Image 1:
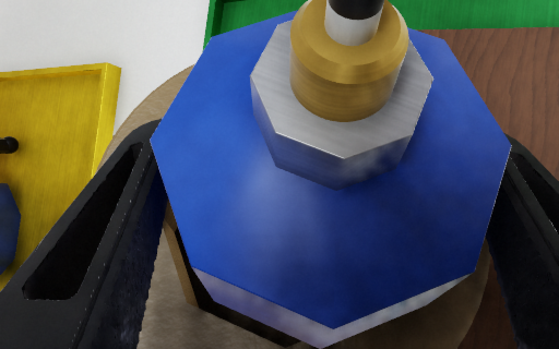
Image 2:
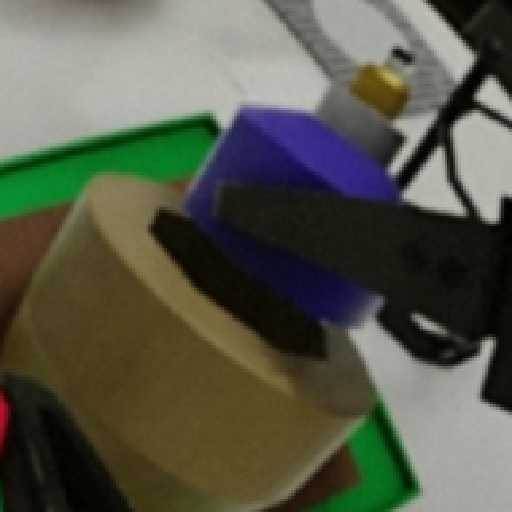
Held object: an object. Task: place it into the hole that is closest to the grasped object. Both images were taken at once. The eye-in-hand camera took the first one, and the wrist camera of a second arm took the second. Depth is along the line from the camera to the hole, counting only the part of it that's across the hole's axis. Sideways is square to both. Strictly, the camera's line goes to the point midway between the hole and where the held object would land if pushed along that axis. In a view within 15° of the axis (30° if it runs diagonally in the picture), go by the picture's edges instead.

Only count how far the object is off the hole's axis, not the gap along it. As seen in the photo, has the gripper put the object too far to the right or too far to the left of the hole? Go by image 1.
It has put it too far to the right.
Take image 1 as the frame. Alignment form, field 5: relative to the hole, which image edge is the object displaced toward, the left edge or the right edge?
Right edge
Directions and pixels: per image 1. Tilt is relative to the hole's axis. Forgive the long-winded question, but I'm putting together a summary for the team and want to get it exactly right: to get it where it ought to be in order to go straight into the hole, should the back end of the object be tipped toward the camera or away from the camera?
Toward
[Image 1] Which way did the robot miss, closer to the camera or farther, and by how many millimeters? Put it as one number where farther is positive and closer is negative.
-0.8 mm
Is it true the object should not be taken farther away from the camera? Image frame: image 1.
No
